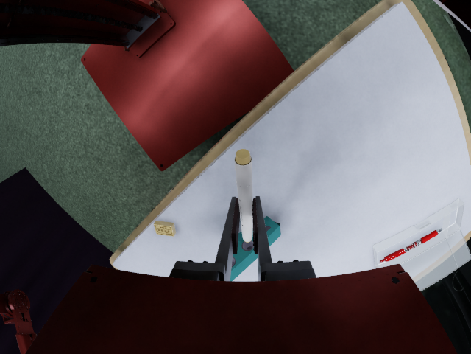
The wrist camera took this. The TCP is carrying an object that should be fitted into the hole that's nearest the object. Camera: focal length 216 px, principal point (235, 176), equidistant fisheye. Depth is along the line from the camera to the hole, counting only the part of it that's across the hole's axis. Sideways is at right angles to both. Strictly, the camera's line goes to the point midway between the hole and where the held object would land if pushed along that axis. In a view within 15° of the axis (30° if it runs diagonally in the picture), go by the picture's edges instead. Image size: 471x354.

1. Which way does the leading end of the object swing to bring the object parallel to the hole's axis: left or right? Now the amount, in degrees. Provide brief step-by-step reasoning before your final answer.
Leading end at (247, 239)
50 mm back along its center line: (246, 220)
If it were straight, that would be at (238, 219)
The difference has a component of 6.7 px right
At about 1.0 px/mm, that's 6.7 / 1.0 = 6.7 mm
Its tail end leans asin(6.7 / 50) = 8° that way, so its leading end points left
Answer: Right, 8°
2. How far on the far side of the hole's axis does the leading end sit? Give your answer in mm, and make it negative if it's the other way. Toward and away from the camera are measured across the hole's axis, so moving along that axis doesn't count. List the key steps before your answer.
Leading end at (247, 239), hole at (247, 245)
Gap along the axis ≈ 11.4 mm
Pushed straight in, it lands at (249, 242)
Its miss has a component of 1.8 px away from the camera
Scale that way ≈ 0.72 px/mm
Offset = 1.8 / 0.72 = 2.5 mm
Answer: 2.5
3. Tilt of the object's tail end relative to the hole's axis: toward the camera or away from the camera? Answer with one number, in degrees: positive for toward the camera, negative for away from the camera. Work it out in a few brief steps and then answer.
Leading end at (247, 239)
50 mm back along its center line: (246, 220)
If it were straight, that would be at (238, 219)
The difference has a component of 4.4 px toward the camera
At about 0.85 px/mm, that's 4.4 / 0.85 = 5.2 mm
Its tail end leans asin(5.2 / 50) = 6° that way, so its leading end points away from the camera
Answer: 6
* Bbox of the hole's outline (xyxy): [242, 240, 253, 250]
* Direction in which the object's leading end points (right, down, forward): [0.07, 0.62, 0.79]
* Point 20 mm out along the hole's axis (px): (244, 238)
